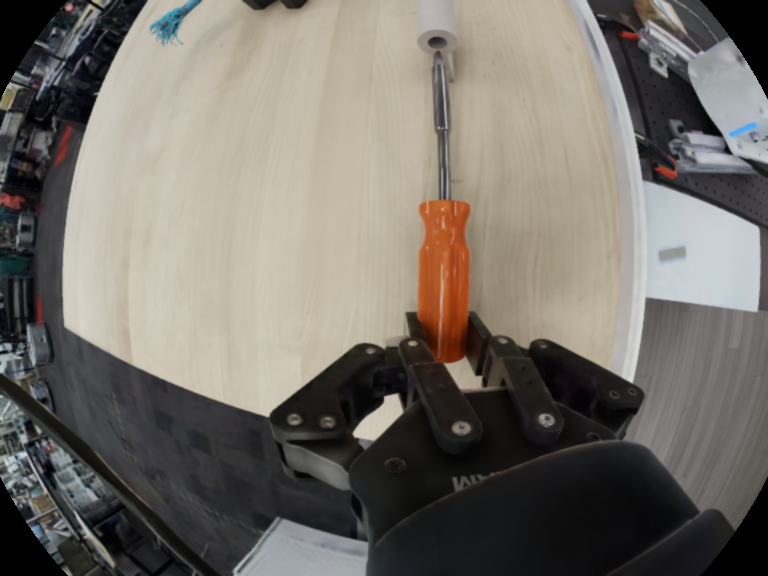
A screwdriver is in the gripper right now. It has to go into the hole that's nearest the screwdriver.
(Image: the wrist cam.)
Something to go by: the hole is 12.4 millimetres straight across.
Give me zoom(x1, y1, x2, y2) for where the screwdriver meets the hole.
zoom(390, 0, 490, 100)
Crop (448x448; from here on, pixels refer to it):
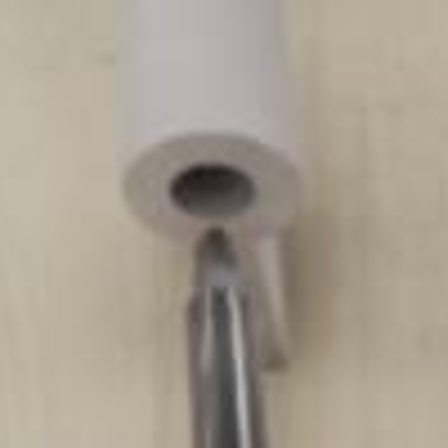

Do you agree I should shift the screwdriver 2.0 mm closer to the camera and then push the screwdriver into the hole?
Not yet. Swing the screwdriver's rear end 4° closer to the camera, pivoting on its leading end. Then make that move, and push it straight in.

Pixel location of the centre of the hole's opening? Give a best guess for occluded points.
(213, 192)

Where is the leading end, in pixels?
(213, 232)

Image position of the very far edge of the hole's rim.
(214, 219)

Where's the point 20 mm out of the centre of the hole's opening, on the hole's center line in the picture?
(218, 285)

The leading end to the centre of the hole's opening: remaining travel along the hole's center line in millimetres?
7.0 mm

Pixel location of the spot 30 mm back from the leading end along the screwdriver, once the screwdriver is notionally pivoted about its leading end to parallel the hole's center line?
(220, 384)

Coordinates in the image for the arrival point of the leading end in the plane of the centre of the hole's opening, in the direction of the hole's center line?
(212, 200)

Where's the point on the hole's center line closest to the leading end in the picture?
(215, 223)
